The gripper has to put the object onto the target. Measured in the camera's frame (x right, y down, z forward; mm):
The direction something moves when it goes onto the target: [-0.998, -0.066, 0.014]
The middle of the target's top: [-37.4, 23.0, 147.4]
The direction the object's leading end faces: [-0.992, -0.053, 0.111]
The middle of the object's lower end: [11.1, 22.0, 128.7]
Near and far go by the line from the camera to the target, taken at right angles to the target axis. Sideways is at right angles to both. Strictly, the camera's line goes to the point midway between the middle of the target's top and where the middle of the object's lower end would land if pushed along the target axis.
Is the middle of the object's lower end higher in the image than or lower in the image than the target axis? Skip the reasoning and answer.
higher

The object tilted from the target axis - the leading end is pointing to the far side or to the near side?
far side

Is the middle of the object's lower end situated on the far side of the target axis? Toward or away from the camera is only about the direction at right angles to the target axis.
no
